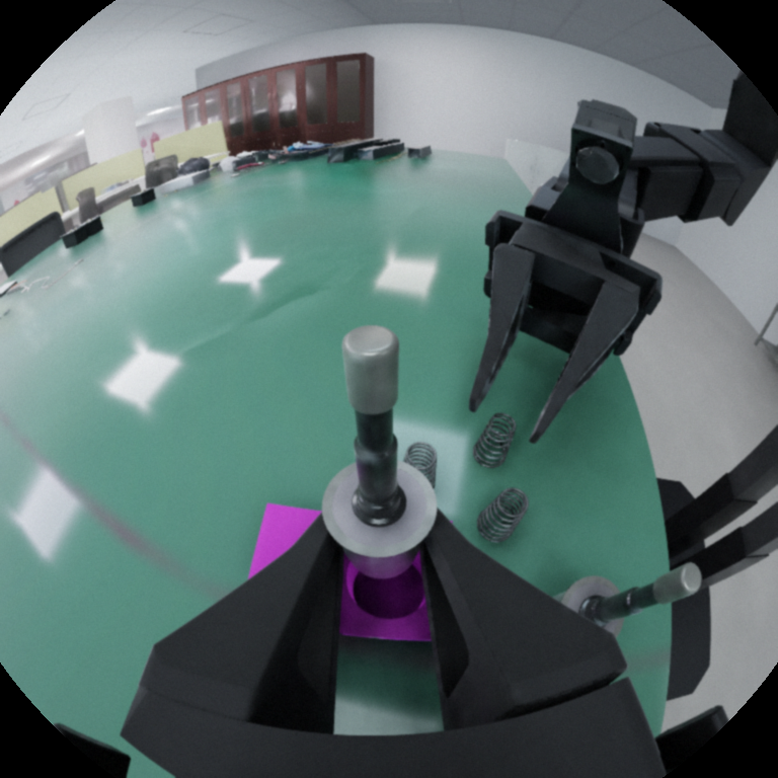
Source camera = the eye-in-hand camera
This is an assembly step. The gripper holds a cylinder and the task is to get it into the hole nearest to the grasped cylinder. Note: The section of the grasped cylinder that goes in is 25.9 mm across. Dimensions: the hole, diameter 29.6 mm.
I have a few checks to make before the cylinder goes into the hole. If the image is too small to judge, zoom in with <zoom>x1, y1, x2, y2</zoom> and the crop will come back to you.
<zoom>140, 320, 590, 770</zoom>
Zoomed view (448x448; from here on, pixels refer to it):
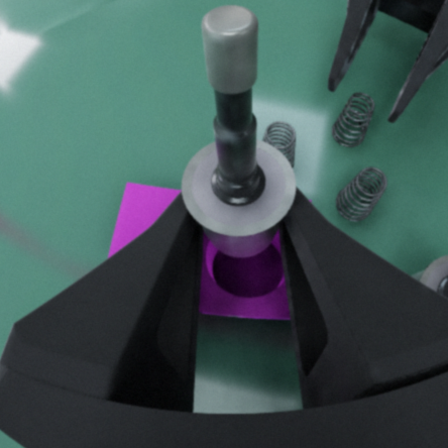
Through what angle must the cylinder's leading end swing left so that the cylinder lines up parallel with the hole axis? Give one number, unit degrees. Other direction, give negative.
1
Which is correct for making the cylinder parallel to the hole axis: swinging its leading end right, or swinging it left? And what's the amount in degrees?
1° left
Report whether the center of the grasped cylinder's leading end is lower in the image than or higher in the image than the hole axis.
Higher
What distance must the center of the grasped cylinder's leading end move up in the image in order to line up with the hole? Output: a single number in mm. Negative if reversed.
-11.0
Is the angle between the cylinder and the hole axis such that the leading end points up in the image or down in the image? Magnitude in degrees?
5° down
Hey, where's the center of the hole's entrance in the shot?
[249, 256]
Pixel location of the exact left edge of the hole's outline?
[205, 255]
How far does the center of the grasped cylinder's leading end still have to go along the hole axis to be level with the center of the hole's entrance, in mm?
Can't tell exactly when looking along the axis: probably 0 to 8 mm. A side view would help.
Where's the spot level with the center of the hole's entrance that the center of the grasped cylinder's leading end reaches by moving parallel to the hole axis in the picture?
[241, 226]
